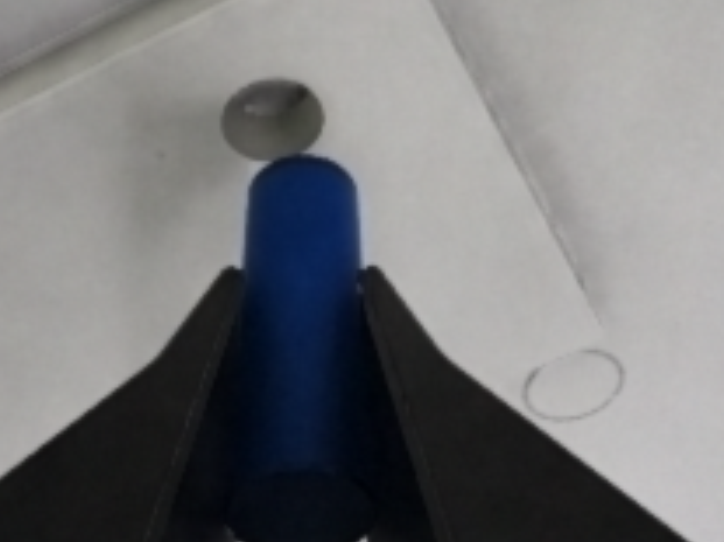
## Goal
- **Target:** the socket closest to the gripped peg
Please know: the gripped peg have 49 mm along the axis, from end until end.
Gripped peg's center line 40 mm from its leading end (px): (303, 437)

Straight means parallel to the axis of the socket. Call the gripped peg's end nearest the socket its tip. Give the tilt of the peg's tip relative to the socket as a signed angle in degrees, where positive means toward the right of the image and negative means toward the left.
+5.3°

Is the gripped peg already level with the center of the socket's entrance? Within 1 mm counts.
No

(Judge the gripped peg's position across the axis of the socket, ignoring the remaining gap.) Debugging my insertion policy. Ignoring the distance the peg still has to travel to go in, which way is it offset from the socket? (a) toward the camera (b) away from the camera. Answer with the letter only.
a

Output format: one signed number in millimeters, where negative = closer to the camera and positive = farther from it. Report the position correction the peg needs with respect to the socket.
2.0
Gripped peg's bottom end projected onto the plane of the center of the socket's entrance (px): (290, 109)
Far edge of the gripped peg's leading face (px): (307, 238)
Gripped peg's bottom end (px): (302, 196)

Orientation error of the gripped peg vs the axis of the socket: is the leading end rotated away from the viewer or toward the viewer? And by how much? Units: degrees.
Away, 0.6°
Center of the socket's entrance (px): (273, 122)
